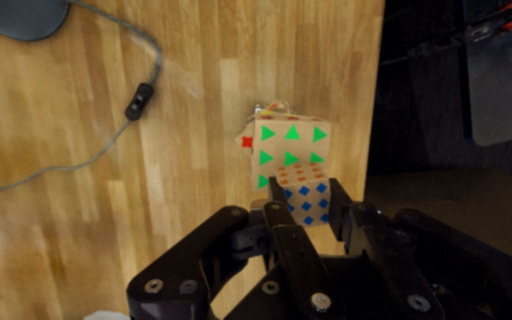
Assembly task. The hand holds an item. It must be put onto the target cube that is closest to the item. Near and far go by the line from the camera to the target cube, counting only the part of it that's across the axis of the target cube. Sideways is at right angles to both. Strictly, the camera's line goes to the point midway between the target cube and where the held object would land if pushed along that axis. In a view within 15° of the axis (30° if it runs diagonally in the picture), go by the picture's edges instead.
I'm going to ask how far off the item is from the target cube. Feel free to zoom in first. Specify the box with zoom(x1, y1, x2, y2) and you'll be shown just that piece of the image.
zoom(200, 80, 410, 290)
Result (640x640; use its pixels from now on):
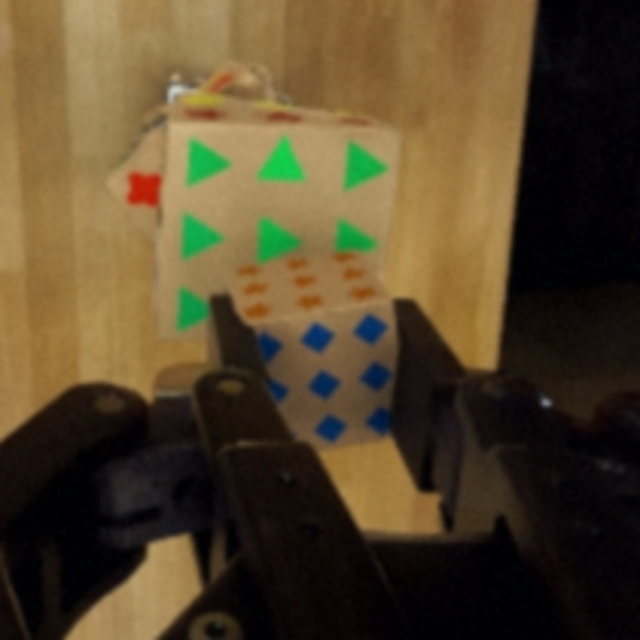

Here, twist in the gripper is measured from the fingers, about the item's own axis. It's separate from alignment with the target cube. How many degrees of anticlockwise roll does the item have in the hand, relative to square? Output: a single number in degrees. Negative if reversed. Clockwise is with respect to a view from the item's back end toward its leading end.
+11.0

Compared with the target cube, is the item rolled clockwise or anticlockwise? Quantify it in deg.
Anticlockwise, 12.4 degrees

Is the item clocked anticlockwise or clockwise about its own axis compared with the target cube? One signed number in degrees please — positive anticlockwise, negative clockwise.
+12.4

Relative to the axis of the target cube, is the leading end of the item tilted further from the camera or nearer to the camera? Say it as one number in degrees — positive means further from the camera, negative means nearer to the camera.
-4.4

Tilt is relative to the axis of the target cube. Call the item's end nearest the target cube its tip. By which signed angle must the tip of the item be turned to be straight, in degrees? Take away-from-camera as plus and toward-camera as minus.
+4.4°

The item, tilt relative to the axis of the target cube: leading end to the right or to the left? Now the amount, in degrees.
Left, 0.1 degrees

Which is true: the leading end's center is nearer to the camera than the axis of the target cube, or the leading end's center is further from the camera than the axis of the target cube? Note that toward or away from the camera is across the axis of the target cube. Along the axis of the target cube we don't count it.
Further

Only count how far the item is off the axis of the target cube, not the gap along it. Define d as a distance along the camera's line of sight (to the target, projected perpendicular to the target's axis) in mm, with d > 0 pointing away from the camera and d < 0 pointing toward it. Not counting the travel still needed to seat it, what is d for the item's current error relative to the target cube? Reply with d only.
14.2

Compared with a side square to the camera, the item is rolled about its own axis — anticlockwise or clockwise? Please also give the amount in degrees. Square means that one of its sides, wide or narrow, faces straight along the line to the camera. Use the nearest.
Clockwise, 12.0 degrees
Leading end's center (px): (299, 317)
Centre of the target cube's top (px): (274, 239)
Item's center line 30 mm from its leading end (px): (324, 383)
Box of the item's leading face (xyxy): [224, 245, 371, 385]
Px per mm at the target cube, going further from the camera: 4.0
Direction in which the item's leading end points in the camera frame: [-0.01, -0.33, 0.94]

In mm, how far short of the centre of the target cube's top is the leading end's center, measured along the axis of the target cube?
Unclear from this far: about 6 to 27 mm. A closer look would help.
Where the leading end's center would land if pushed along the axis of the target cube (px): (290, 293)
